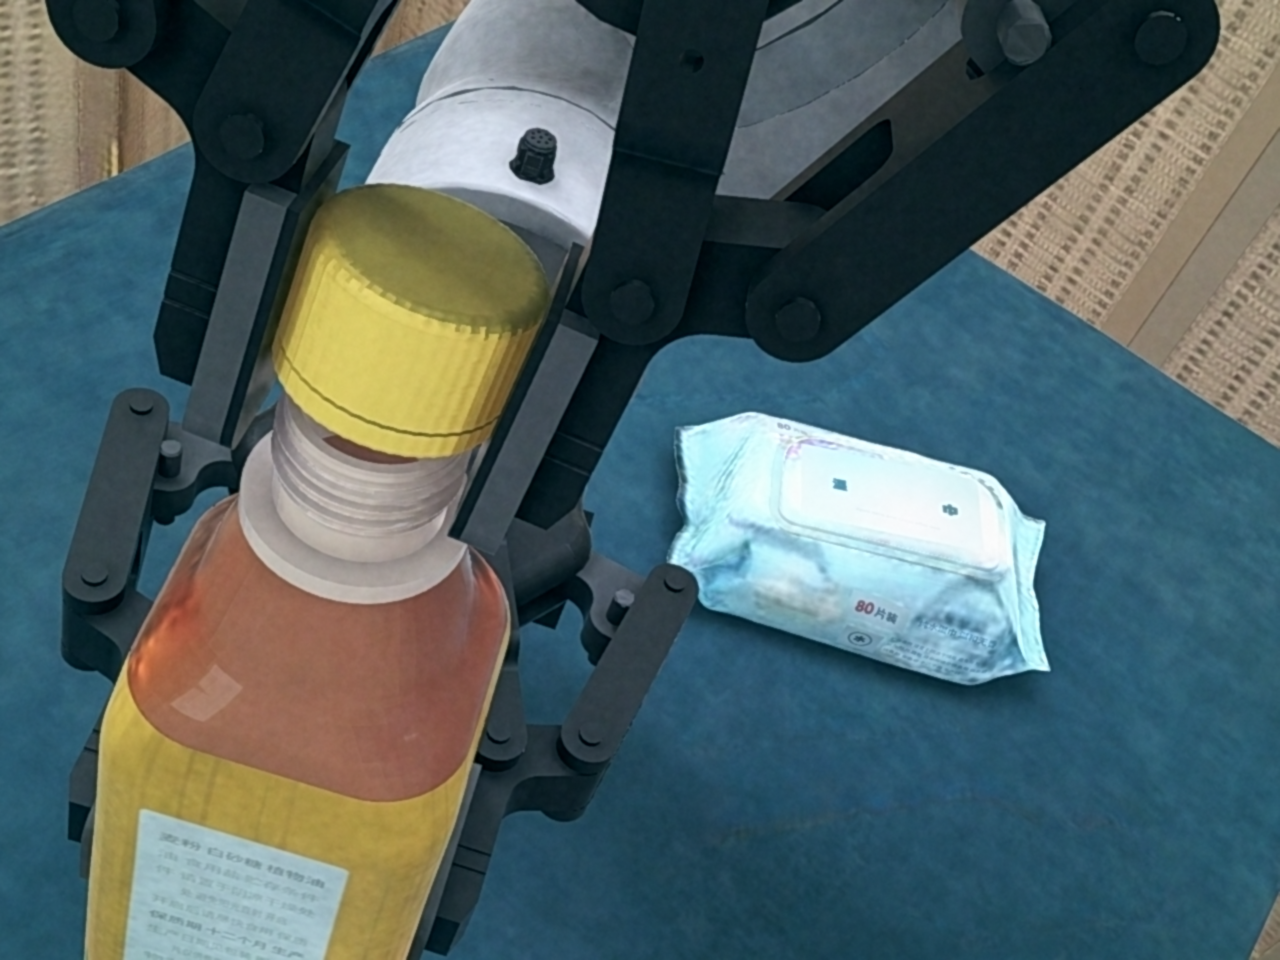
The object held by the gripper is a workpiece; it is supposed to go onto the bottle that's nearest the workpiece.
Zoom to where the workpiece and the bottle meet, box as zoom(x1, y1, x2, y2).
zoom(170, 180, 630, 640)
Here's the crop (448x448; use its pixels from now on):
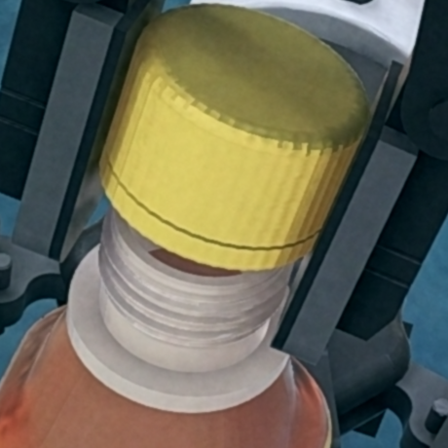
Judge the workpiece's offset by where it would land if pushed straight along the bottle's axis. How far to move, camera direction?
1.8 mm away from the camera.
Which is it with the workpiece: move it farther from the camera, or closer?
Move it farther from the camera, 1.8 mm.
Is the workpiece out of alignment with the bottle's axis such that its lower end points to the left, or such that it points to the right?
Left
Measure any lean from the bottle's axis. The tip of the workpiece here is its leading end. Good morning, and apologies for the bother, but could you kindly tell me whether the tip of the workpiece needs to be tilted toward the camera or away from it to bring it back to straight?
Away
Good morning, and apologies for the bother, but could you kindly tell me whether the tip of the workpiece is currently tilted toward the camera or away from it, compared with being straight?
Toward
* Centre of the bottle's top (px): x=205, y=218
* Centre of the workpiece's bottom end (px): x=212, y=195
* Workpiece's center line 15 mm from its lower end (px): x=245, y=106
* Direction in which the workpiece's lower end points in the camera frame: [-0.38, 0.72, 0.58]
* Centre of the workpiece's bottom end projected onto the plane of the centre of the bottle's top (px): x=205, y=228
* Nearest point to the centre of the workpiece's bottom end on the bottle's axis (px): x=212, y=185
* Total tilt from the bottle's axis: 10°
